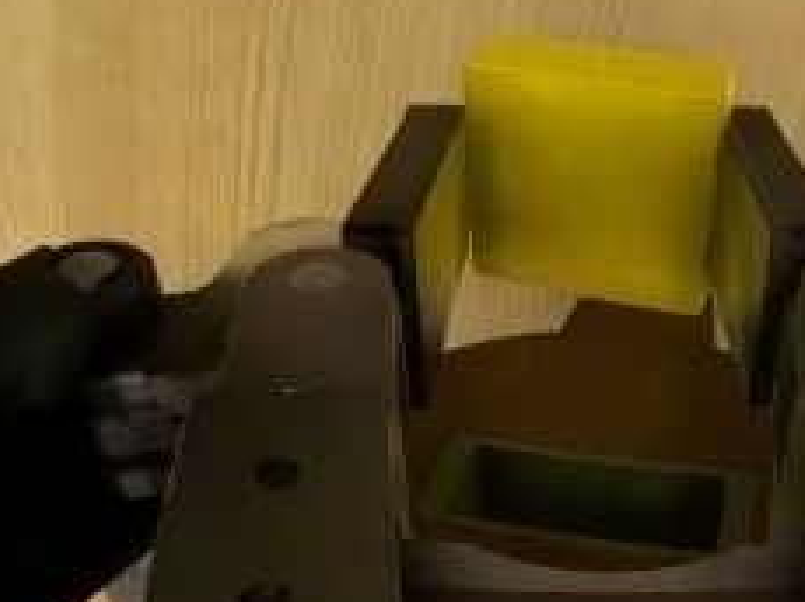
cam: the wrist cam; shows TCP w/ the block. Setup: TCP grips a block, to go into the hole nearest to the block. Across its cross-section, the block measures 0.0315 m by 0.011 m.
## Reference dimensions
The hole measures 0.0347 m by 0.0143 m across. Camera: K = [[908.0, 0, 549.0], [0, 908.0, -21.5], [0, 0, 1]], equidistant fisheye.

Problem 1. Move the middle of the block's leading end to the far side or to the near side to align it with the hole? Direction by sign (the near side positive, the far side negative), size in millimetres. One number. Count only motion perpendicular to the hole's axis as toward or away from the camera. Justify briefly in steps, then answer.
Leading end at [593, 275], hole at [589, 497]
Gap along the axis ≈ 23.0 mm
Pushed straight in, it lands at [591, 404]
Its miss has a component of 93.0 px to the far side
Scale that way ≈ 4.66 px/mm
Offset = 93.0 / 4.66 = 20.0 mm
Answer: 20.0
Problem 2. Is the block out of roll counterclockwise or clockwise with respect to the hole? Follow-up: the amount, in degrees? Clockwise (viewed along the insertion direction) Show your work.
Across its leading end, its midline runs from [485, 253] to [708, 295]
Matched to the hole, that would run from [482, 258] to [709, 289]
So it's rolled about 4° clockwise
Answer: 4° clockwise
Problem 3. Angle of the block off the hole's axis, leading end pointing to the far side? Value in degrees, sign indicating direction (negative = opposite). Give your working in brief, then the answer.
Leading end at [593, 275]
30 mm back along its center line: [599, 77]
If it were straight, that would be at [596, 66]
The difference has a component of 9.5 px to the near side
At about 2.59 px/mm, that's 9.5 / 2.59 = 3.7 mm
Its back end leans asin(3.7 / 30) = 7° that way, so its leading end points to the far side
Answer: 7
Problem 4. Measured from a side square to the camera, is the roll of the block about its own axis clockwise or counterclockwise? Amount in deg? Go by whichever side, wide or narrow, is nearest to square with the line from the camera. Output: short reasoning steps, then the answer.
Across its leading end, its midline runs from [485, 253] to [708, 295]
Square to the camera, that would run from [478, 270] to [709, 276]
So it's rolled about 15° clockwise
Answer: 15° clockwise
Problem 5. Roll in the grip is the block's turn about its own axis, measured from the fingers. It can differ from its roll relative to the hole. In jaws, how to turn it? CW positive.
-16°
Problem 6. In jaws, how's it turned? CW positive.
+16°
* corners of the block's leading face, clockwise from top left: [499, 232], [715, 270], [701, 321], [470, 276]
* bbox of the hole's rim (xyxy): [443, 443, 728, 553]
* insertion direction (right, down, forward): [0.01, 0.98, 0.22]
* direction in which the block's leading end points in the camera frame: [0.00, 0.94, 0.33]
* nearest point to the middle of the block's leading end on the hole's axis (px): [592, 361]
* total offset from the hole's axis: 19.9 mm
